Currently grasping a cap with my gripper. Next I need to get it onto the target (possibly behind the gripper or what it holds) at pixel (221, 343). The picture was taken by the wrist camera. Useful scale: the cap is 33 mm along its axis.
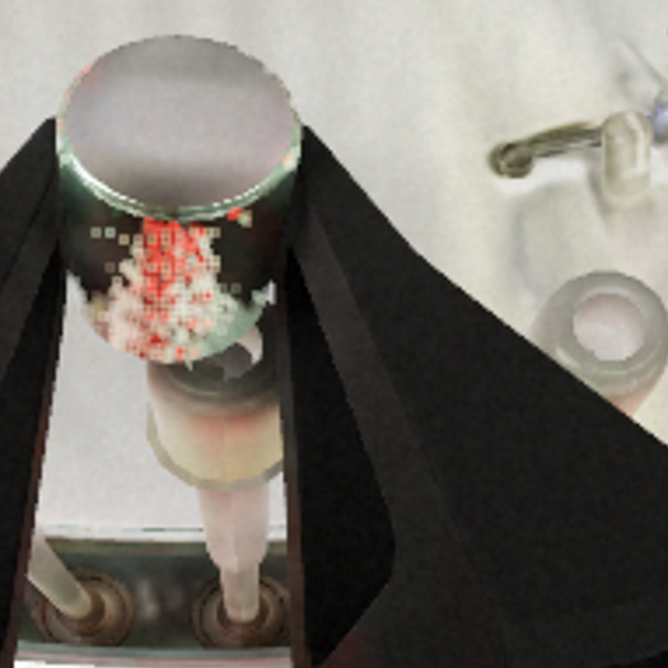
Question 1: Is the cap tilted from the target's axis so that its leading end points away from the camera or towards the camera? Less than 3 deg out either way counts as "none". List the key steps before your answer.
If it were straight, the cap would be seen about 31° from end-on
It's seen about 31° from end-on
Its rear end leans 31 - 31 = 0°
Final answer: none
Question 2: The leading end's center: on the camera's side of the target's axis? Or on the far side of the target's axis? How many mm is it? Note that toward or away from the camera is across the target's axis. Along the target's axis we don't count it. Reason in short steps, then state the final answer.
Leading end at x=170, y=274, target at x=221, y=343
Gap along the axis ≈ 4.0 mm
Pushed straight on, it lands at x=173, y=289
Its miss has a component of 59.3 px away from the camera
Scale that way ≈ 6.6 px/mm
Offset = 59.3 / 6.6 = 9.0 mm
Final answer: Far side, 9.0 mm
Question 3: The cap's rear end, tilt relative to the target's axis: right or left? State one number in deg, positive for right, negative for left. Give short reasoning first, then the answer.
Leading end at x=170, y=274
30 mm back along its center line: x=178, y=129
If it were straight, that would be at x=147, y=129
The difference has a component of 30.9 px right
At about 9.63 px/mm, that's 30.9 / 9.63 = 3.2 mm
Its rear end leans asin(3.2 / 30) = 6° that way, so its leading end points left
Final answer: 6
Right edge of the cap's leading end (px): x=268, y=266
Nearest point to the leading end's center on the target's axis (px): x=220, y=329
